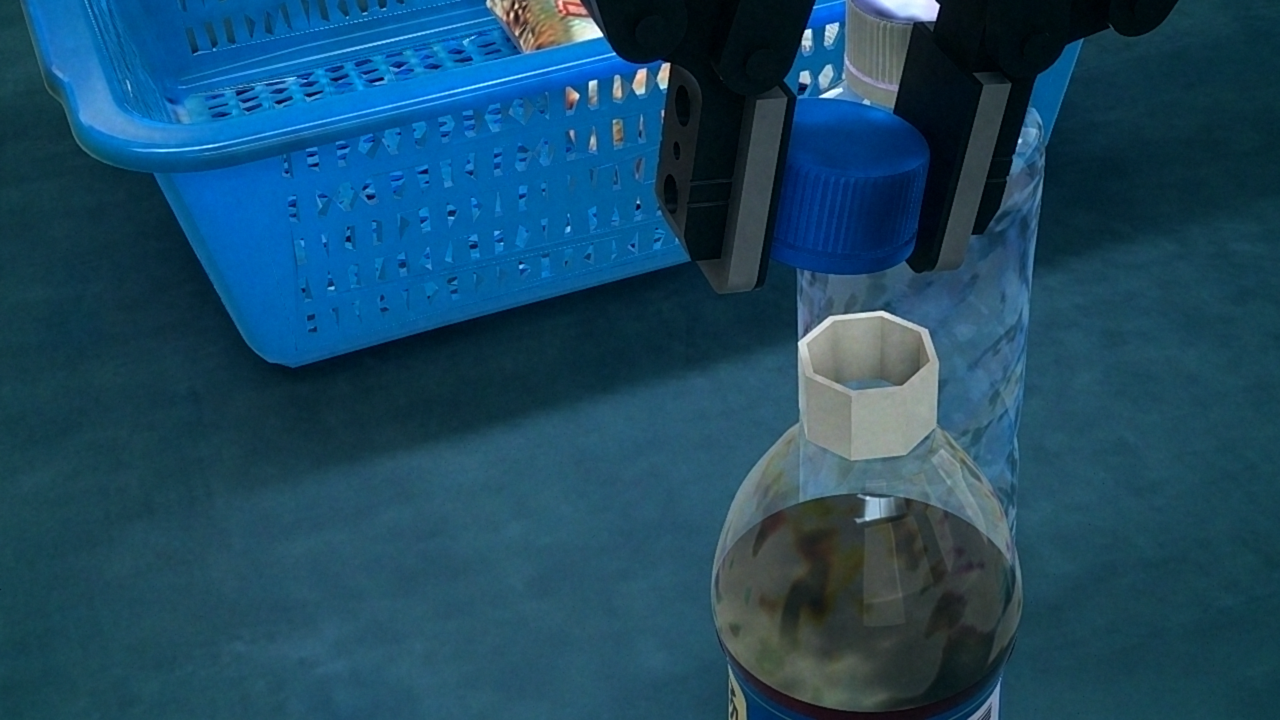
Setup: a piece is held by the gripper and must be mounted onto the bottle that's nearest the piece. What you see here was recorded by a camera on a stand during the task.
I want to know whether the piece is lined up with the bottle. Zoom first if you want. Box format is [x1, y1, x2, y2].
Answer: [580, 0, 1030, 450]
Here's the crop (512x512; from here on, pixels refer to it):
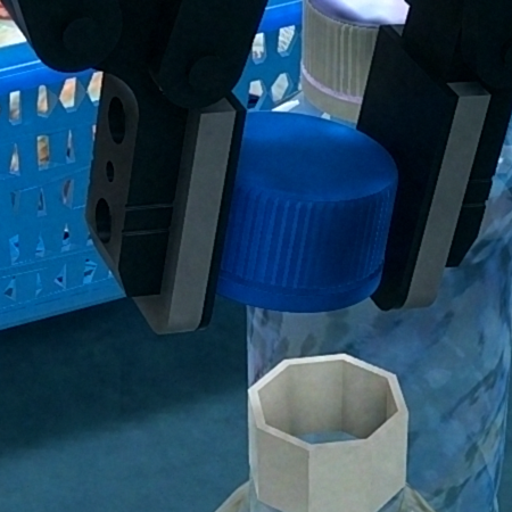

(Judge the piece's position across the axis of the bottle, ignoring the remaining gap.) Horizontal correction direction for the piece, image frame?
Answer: right

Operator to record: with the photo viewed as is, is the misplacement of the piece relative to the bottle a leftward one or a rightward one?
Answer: Leftward

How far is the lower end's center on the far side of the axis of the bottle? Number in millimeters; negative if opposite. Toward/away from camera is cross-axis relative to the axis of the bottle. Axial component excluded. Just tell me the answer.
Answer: -3.9

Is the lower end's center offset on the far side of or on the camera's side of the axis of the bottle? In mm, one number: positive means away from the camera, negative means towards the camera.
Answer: -3.9

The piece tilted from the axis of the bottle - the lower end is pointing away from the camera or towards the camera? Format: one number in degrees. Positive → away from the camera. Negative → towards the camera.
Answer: -6

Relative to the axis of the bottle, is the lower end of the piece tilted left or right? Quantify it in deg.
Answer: 9° left

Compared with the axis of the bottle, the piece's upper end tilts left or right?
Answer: right
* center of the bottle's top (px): (326, 400)
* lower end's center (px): (277, 261)
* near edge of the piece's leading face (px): (277, 312)
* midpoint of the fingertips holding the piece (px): (278, 251)
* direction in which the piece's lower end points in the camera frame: [-0.11, 0.84, 0.53]
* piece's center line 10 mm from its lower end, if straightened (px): (276, 203)
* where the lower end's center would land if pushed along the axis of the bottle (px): (278, 416)
